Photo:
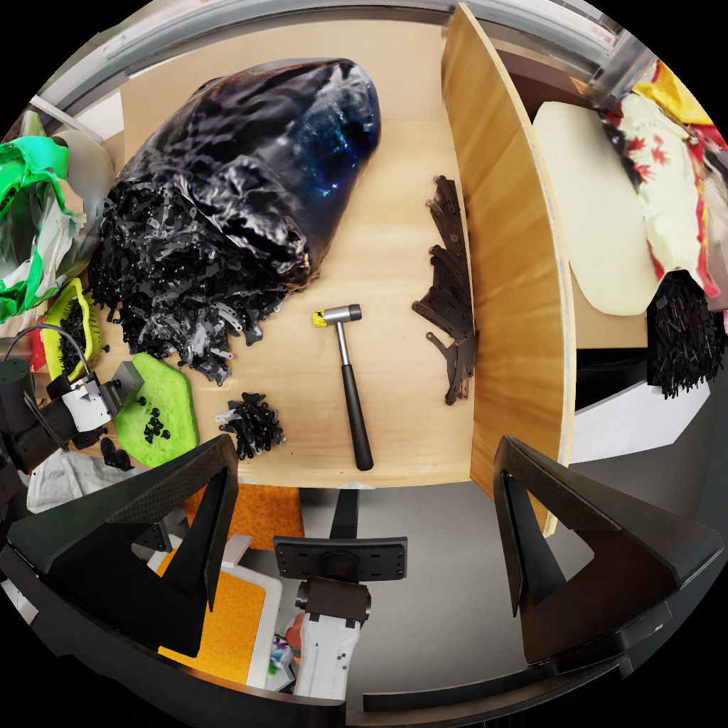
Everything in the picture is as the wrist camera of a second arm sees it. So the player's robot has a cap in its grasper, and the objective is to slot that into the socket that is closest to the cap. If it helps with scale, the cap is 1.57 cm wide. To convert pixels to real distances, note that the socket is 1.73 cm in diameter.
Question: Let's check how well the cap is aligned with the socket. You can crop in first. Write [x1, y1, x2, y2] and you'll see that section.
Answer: [60, 330, 160, 430]
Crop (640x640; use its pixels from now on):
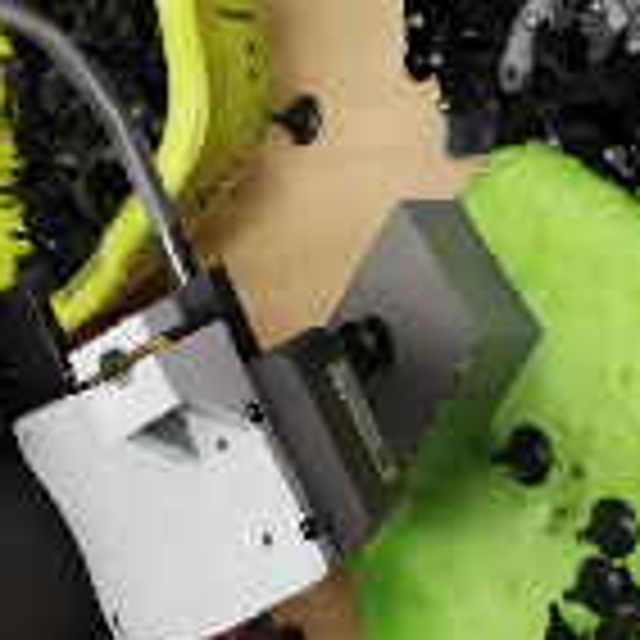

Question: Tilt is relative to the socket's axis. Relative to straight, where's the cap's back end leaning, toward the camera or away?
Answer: It's leaning toward the camera.

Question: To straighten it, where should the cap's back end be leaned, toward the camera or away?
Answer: It should be leaned away from the camera.

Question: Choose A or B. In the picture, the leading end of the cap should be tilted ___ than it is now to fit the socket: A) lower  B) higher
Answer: A

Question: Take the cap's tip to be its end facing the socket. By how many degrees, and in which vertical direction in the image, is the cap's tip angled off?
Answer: 13.4° up
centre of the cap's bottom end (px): (360, 349)
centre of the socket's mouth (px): (373, 348)
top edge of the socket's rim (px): (370, 313)
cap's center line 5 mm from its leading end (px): (350, 355)
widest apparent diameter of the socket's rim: 69 px
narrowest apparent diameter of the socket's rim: 40 px
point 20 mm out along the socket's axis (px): (319, 352)
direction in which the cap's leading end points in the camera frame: [-0.21, -0.22, 0.95]
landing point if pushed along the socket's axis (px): (373, 348)
